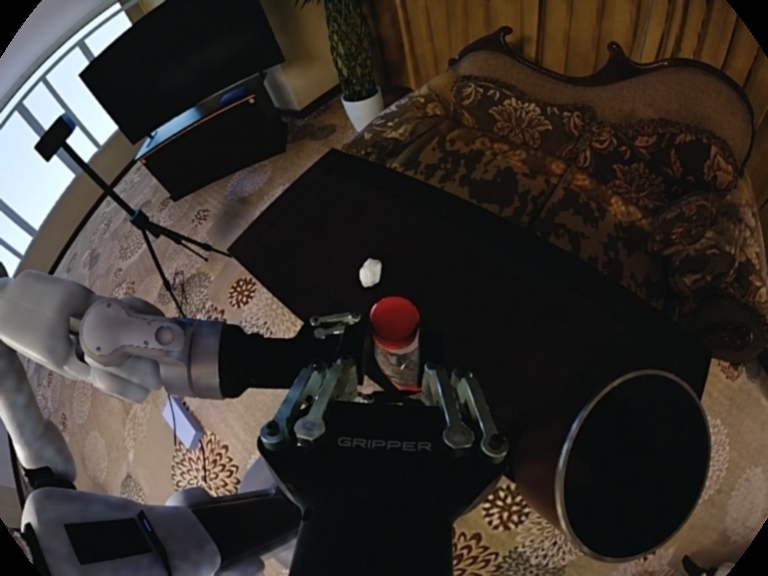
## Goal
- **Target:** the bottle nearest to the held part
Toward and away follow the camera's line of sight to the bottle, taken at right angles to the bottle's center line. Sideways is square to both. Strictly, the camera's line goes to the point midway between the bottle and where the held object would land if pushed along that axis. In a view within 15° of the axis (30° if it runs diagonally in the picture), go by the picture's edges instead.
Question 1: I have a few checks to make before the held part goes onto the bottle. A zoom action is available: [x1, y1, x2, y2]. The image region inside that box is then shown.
[350, 270, 480, 400]
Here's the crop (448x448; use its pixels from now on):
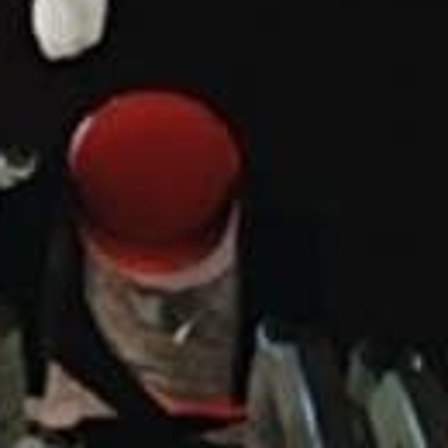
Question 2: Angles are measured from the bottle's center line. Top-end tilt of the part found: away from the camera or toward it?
The top end is tilted 5° toward the camera.
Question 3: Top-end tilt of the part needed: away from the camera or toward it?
The top end needs tilting 5° away from the camera.
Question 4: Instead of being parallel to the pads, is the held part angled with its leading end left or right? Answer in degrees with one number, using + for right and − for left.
-1
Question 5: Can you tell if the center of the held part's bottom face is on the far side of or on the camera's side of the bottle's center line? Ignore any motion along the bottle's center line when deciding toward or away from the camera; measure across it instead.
Camera's side
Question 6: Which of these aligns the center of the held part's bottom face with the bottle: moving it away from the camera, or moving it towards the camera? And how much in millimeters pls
6.8 mm away
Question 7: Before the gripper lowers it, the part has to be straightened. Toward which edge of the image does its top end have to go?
Left
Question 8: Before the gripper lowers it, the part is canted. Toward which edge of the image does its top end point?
Right
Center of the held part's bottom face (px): (152, 198)
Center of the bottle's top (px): (174, 214)
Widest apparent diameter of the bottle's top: 149 px
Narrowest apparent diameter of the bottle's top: 138 px
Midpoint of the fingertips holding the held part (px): (155, 144)
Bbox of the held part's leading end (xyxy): [71, 124, 233, 276]
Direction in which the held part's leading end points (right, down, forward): [0.02, 0.45, 0.89]
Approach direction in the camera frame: [0.20, 0.45, 0.87]
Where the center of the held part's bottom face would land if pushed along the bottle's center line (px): (176, 246)
